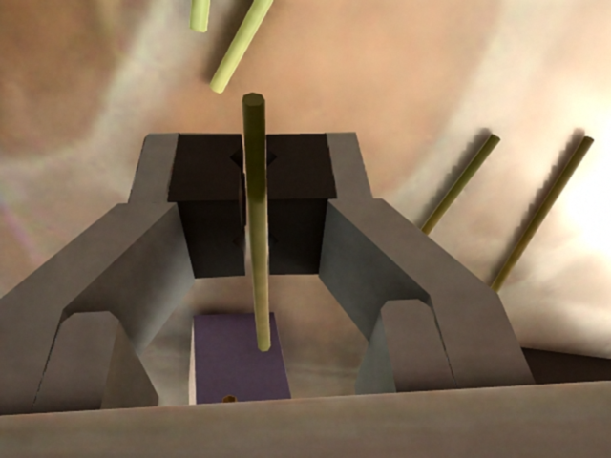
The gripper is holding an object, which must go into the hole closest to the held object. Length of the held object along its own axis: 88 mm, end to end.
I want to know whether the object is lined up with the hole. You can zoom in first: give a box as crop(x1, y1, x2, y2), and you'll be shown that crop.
crop(160, 240, 340, 420)
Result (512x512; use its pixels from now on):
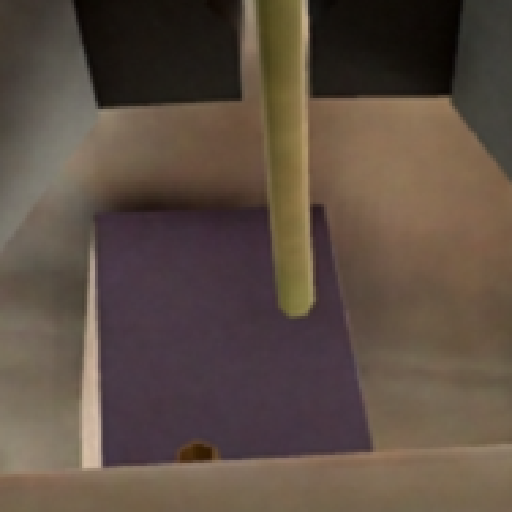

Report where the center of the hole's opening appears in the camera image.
(198, 461)

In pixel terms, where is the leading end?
(295, 300)

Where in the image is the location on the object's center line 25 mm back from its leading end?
(290, 185)

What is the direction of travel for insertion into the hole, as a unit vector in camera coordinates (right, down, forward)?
[-0.20, 0.77, 0.61]

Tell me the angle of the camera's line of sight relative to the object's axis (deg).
24

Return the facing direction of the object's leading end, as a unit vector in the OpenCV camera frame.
[-0.05, 0.62, 0.78]

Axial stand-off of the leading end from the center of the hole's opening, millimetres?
32.5 mm

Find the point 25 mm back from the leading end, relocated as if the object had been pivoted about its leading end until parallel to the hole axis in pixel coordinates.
(332, 141)

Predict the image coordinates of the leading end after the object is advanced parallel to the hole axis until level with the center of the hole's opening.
(258, 461)

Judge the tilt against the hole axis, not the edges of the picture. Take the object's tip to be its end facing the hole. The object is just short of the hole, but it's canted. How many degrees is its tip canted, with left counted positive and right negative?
-7°

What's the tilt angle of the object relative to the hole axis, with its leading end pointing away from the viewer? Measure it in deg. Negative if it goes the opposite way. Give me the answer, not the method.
+13

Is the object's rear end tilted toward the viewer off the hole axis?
Yes

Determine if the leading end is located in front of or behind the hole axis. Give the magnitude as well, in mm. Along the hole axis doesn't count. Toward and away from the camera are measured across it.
1.3 mm behind

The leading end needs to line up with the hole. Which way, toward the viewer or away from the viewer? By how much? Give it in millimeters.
1.3 mm toward
